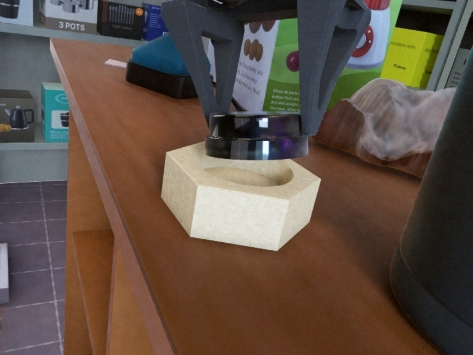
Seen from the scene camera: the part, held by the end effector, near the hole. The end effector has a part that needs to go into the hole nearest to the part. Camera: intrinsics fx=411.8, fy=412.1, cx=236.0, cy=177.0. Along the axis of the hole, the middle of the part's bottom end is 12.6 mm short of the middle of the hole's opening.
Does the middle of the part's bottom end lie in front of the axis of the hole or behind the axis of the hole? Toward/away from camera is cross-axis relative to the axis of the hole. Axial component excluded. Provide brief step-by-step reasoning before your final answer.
Leading end at (255, 152), hole at (244, 165)
Gap along the axis ≈ 12.6 mm
Pushed straight in, it lands at (252, 171)
Its miss has a component of 5.1 px toward the viewer
Scale that way ≈ 0.56 px/mm
Offset = 5.1 / 0.56 = 9.1 mm
Answer: in front
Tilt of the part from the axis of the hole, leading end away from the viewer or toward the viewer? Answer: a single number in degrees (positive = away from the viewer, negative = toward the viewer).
-10
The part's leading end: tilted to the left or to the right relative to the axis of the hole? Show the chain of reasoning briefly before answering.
Leading end at (255, 152)
20 mm back along its center line: (256, 119)
If it were straight, that would be at (262, 120)
The difference has a component of 6.5 px to the left
At about 1.7 px/mm, that's 6.5 / 1.7 = 3.8 mm
Its top leans asin(3.8 / 20) = 11° that way, so its leading end points to the right
Answer: right
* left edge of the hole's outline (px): (195, 155)
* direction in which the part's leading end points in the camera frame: [0.00, 0.98, 0.19]
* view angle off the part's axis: 82 degrees
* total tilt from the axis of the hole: 15 degrees
